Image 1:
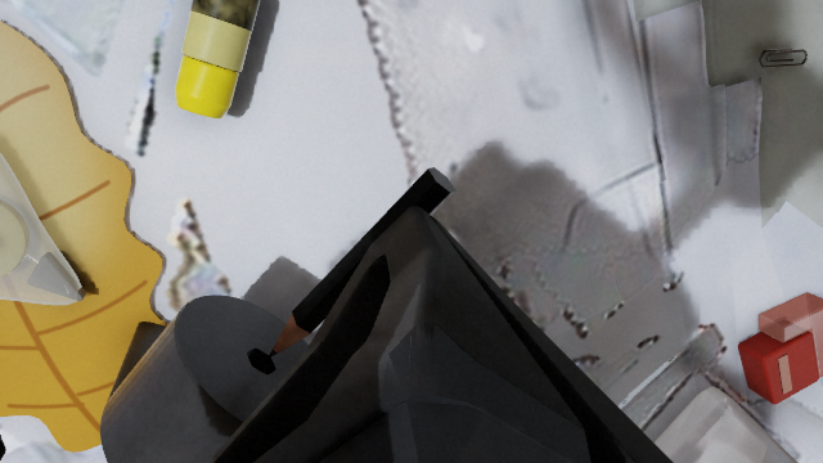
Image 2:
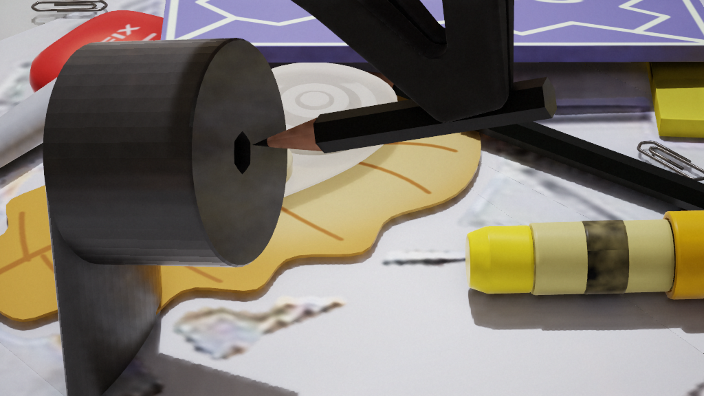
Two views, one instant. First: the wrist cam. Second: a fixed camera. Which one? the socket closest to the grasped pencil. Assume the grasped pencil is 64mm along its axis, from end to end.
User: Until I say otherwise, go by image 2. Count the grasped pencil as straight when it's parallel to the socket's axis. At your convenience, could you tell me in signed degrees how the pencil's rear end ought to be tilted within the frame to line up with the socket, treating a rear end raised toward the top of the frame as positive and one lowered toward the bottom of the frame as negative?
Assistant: -8°
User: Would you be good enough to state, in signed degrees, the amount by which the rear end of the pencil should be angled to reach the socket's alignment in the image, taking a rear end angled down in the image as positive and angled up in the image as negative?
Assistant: +8°
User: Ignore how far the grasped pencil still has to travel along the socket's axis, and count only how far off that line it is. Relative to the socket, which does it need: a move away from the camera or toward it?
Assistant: away
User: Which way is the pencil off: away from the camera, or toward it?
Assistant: toward
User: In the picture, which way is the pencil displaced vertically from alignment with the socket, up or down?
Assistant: Up
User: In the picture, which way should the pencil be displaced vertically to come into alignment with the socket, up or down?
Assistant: Down
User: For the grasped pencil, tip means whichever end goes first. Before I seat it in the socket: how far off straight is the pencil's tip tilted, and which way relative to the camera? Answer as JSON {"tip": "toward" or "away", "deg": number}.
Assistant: {"tip": "away", "deg": 4}
